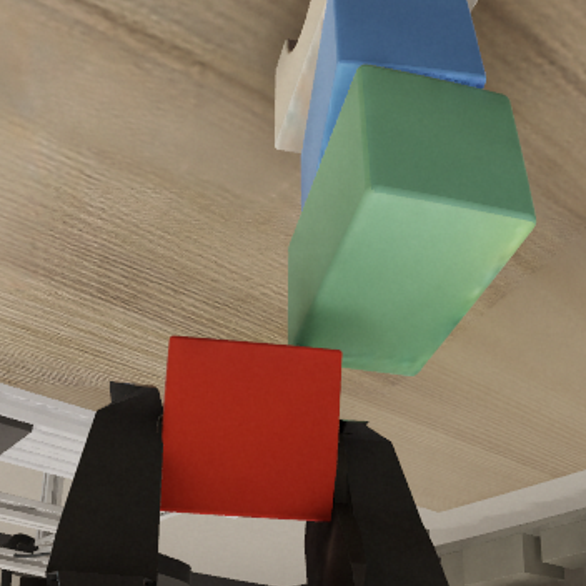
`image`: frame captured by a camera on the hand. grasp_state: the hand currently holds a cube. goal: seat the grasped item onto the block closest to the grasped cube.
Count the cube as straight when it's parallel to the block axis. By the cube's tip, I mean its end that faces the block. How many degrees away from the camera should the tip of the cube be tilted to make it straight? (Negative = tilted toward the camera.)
16°
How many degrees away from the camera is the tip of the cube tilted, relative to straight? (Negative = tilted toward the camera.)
-16°
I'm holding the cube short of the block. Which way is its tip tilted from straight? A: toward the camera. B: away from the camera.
A
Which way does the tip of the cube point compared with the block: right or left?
Right
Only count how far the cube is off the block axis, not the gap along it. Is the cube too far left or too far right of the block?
left
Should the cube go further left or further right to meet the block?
right
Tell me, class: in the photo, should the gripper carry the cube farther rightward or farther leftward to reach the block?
It should carry it farther rightward.
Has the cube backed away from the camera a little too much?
Yes
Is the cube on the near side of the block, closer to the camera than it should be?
No
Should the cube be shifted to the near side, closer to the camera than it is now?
Yes
